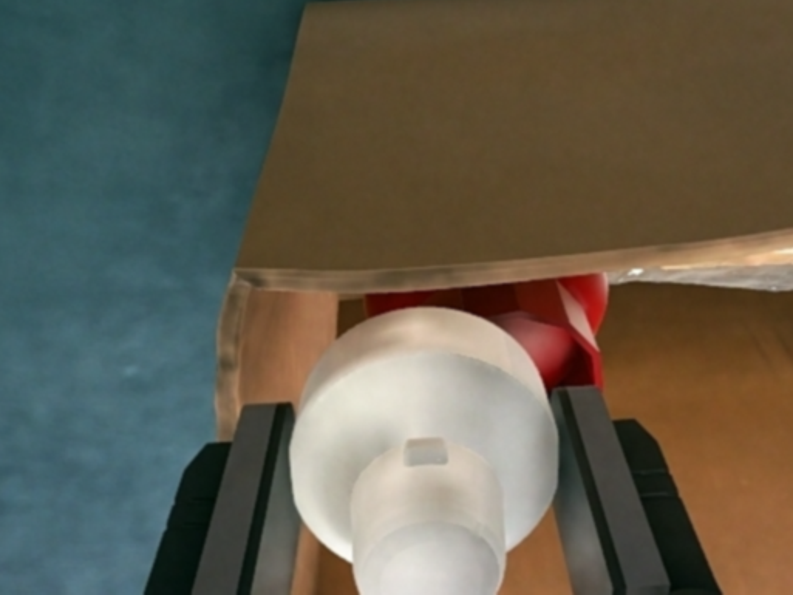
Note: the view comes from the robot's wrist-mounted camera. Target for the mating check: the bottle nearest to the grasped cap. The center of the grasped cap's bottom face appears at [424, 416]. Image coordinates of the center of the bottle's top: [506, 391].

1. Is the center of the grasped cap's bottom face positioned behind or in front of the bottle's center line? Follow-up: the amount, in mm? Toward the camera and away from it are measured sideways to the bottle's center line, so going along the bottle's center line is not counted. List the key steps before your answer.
Leading end at [424, 416], bottle at [506, 391]
Gap along the axis ≈ 6.2 mm
Pushed straight on, it lands at [422, 391]
Its miss has a component of 12.6 px toward the viewer
Scale that way ≈ 4.17 px/mm
Offset = 12.6 / 4.17 = 3.0 mm
Final answer: 3.0 mm in front
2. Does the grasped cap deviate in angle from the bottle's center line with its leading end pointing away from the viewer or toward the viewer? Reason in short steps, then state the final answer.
Leading end at [424, 416]
30 mm back along its center line: [429, 545]
If it were straight, that would be at [436, 577]
The difference has a component of 28.6 px toward the viewer
At about 4.67 px/mm, that's 28.6 / 4.67 = 6.1 mm
Its tail end leans asin(6.1 / 30) = 12° that way, so its leading end points away from the viewer
Final answer: away
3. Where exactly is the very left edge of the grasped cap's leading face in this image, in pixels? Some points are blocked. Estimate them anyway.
[301, 435]
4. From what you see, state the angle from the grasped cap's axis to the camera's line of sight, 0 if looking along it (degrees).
34
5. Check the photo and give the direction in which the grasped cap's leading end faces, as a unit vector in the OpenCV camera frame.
[-0.08, -0.34, 0.94]
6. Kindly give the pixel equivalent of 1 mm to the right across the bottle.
5.6
